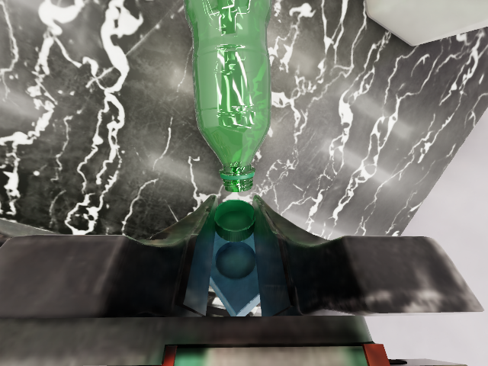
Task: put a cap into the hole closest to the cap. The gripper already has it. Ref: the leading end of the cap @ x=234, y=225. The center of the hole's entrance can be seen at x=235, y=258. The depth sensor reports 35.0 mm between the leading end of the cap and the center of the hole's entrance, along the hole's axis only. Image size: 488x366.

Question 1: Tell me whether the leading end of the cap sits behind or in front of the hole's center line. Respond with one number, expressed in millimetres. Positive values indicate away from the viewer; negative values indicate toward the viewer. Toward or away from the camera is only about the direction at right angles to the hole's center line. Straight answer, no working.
5.2

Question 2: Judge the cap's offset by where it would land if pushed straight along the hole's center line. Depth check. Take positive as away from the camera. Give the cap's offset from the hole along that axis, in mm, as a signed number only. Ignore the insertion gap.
+5.2
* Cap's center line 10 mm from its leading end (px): x=235, y=216
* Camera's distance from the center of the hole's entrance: 17.2 cm
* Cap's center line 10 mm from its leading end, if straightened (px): x=234, y=216
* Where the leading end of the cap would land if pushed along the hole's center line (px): x=235, y=252
